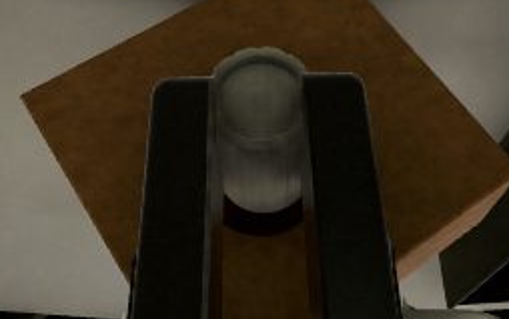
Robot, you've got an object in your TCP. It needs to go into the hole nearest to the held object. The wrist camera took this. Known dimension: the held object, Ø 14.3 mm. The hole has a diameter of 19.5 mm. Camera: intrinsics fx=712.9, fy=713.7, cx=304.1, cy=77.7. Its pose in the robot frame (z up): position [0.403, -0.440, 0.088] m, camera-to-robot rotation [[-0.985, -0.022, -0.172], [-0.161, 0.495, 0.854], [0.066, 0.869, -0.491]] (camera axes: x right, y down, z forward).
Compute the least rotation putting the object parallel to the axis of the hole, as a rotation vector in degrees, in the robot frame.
[6, 1, -1]

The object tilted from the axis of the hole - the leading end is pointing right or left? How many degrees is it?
Right, 1°

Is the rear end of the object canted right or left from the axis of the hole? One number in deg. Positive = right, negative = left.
-1

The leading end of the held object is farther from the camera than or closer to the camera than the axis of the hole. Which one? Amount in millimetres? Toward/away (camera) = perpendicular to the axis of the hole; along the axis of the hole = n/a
Farther, 0.2 mm

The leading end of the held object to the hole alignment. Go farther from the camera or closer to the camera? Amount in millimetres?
Closer, 0.2 mm

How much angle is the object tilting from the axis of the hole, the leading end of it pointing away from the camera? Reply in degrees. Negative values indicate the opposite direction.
6

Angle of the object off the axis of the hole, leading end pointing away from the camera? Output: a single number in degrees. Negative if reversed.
6

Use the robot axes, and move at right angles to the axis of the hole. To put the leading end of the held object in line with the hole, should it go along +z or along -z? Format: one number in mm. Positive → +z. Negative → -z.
0.1

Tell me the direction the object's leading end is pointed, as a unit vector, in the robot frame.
[-0.13, 0.99, -0.10]

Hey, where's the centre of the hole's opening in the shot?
[261, 174]

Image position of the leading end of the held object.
[264, 166]

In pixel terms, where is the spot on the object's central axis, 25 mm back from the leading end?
[261, 106]

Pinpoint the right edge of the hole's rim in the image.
[324, 173]

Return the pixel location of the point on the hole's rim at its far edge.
[260, 117]

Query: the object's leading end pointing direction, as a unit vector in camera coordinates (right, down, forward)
[-0.04, 0.40, 0.91]

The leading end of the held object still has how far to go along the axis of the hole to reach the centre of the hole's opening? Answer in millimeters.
2.6 mm

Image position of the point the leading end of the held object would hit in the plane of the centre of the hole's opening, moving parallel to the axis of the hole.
[264, 173]

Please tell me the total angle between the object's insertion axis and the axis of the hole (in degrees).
6°
